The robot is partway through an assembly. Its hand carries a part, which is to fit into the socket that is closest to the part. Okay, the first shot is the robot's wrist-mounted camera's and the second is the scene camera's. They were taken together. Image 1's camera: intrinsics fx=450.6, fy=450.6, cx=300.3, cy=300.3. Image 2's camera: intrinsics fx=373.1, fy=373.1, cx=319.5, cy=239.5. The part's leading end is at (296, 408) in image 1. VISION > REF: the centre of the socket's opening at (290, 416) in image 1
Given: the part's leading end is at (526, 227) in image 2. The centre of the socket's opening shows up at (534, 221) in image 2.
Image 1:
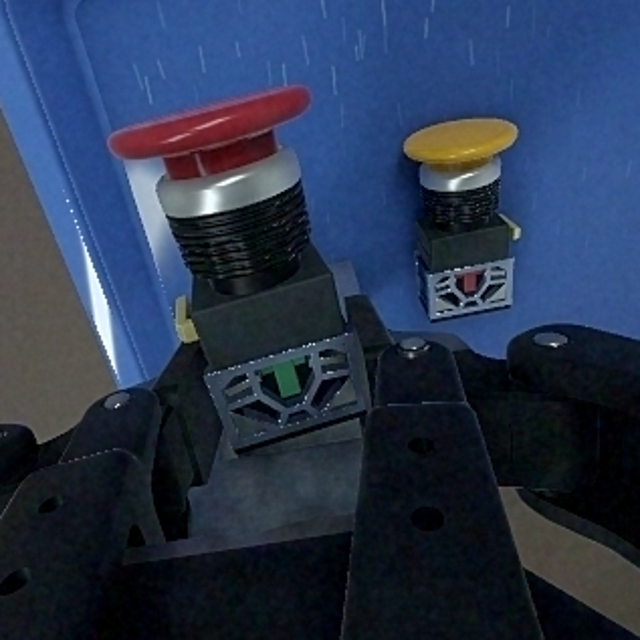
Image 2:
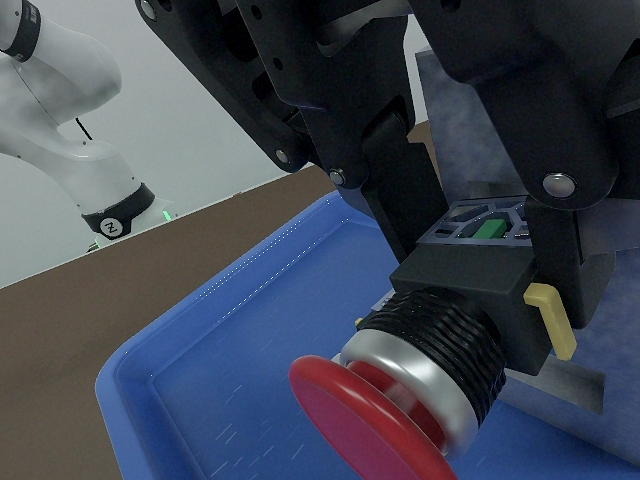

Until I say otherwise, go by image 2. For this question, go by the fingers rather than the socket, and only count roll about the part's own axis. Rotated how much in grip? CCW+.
+8.4°
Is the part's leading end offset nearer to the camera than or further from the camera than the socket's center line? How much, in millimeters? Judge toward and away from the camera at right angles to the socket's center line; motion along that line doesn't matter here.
Further, 2.6 mm
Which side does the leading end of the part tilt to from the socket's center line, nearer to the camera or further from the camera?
Further
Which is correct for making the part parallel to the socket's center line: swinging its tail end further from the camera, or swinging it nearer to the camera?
Further
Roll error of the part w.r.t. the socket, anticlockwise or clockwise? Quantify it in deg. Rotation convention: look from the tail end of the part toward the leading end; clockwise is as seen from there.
Anticlockwise, 10.2°
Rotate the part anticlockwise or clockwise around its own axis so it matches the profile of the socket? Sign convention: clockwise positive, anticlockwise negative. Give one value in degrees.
10.2
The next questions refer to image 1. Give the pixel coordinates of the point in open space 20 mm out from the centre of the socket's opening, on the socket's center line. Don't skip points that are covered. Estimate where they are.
(272, 354)
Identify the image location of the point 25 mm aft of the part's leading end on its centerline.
(273, 331)
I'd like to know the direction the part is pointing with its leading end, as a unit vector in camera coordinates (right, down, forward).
[0.22, 0.86, 0.45]
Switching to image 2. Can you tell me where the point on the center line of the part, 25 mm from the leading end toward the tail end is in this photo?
(486, 280)
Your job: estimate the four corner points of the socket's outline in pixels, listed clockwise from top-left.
(467, 180), (615, 188), (610, 268), (477, 243)
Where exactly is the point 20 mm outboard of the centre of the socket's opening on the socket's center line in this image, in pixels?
(502, 264)
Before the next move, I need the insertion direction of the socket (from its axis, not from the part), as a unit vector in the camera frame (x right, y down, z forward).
[0.67, -0.58, 0.47]
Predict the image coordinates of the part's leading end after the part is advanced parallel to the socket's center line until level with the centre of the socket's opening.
(527, 226)
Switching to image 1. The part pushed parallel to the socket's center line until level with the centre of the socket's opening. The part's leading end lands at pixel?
(296, 410)
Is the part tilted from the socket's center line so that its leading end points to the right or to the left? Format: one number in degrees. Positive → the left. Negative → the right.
-0.8
